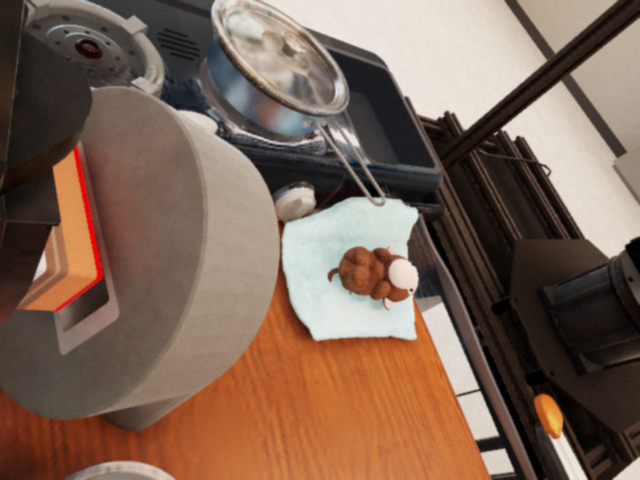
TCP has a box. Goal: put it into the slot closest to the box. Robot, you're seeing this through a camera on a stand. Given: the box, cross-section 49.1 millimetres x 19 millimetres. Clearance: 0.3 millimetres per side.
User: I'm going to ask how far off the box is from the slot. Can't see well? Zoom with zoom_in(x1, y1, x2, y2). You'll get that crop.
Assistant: zoom_in(0, 0, 370, 370)
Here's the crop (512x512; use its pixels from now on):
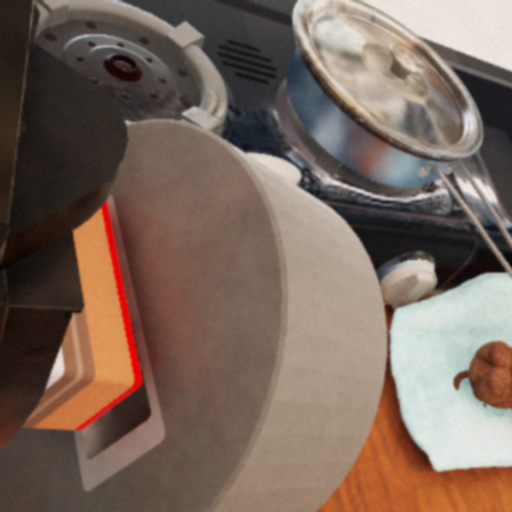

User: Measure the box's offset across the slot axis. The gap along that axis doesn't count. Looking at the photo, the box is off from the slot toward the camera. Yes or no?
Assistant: Yes

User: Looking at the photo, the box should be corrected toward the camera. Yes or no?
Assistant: No

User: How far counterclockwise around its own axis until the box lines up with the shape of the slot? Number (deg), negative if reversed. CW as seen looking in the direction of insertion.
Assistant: -1

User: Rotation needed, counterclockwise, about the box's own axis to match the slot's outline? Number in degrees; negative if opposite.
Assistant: -1

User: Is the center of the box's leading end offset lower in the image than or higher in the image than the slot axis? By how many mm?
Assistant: 5.7 mm higher

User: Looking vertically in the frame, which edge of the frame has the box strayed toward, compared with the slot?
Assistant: The top edge

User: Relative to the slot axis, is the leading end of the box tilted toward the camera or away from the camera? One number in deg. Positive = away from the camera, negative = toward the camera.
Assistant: -1
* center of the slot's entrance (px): [98, 334]
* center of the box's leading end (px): [96, 307]
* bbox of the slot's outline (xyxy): [53, 218, 153, 461]
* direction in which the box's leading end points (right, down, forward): [0.41, 0.20, 0.89]
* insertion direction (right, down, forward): [0.40, 0.17, 0.90]
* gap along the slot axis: 2.8 mm
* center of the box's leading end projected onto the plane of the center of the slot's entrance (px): [108, 309]
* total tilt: 2 deg
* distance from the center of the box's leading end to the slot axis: 5.8 mm
